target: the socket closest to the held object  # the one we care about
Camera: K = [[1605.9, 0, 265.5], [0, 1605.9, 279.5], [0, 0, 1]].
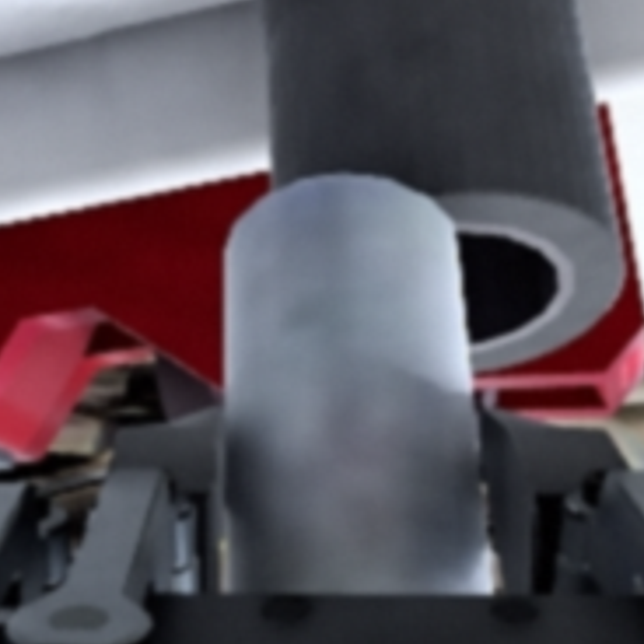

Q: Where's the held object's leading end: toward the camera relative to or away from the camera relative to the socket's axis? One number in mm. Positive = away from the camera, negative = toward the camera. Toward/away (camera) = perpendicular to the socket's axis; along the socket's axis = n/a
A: -23.0

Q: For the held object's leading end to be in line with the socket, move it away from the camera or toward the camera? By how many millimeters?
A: away, 23.0 mm

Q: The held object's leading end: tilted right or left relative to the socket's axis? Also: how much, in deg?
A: right, 1°

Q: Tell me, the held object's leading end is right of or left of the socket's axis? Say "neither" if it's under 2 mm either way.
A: left

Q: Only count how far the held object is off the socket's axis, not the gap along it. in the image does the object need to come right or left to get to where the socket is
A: right

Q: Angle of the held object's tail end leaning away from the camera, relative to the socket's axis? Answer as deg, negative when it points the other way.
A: -3
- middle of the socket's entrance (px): [449, 293]
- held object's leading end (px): [340, 238]
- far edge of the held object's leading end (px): [349, 301]
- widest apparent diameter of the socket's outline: 220 px
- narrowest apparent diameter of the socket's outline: 114 px
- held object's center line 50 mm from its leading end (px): [355, 528]
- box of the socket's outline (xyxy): [339, 231, 559, 348]
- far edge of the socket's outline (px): [451, 348]
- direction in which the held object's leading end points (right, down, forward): [-0.01, -0.81, 0.58]
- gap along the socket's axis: 2.4 mm
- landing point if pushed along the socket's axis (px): [339, 225]
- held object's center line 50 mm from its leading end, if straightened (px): [360, 536]
